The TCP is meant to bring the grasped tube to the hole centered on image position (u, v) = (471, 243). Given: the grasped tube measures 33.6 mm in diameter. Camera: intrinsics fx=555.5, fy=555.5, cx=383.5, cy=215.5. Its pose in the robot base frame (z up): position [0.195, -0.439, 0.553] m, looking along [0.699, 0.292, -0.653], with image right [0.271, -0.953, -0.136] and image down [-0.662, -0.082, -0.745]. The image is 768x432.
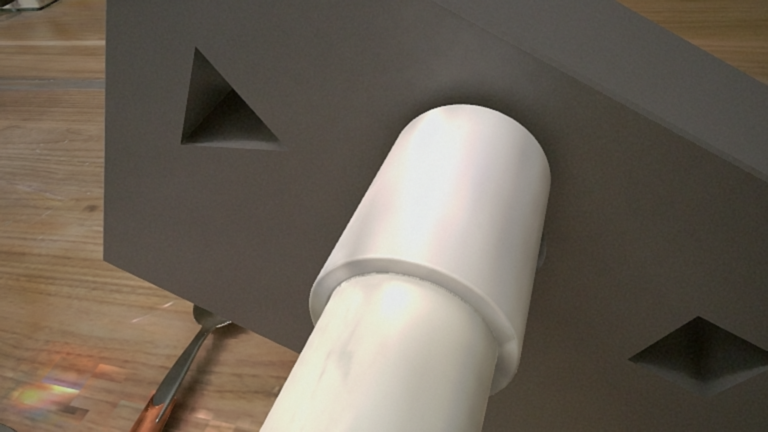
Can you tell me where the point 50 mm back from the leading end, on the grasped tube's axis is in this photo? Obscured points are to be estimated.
[397, 369]

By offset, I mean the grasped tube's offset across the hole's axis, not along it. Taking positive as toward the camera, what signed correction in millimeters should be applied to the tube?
-24.5 mm

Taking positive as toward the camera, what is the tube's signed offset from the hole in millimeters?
+24.5 mm

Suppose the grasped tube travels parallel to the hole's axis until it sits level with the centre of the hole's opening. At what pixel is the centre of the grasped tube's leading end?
[471, 162]

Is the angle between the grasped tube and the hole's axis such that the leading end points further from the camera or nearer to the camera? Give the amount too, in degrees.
further, 2.4°

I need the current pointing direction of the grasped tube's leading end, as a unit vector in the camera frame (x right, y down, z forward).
[0.32, -0.62, 0.72]

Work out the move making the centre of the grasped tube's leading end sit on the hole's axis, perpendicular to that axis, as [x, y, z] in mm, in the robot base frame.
[0.0, 0.9, -24.9]

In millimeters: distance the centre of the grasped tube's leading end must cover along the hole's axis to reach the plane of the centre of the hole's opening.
4.8 mm

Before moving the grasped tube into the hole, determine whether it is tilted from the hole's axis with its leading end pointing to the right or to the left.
right

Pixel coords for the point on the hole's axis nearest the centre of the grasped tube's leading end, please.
[468, 257]

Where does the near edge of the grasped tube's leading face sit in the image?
[484, 106]

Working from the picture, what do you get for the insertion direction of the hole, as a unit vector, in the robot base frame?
[1.00, 0.00, 0.00]

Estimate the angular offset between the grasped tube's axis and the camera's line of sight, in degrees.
36.8°

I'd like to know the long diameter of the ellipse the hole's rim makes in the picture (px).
146 px

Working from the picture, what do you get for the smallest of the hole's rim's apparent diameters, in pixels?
101 px

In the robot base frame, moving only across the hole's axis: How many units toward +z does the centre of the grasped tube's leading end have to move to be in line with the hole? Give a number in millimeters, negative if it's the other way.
-24.9

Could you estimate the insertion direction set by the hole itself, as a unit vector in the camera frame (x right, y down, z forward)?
[0.27, -0.66, 0.70]

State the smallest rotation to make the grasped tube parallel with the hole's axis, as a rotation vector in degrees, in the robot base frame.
[0, -3, 2]

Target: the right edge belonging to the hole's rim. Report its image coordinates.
[543, 261]

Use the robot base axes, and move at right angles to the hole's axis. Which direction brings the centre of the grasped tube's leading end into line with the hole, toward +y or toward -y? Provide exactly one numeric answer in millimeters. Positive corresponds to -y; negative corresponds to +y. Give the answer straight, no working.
-0.9
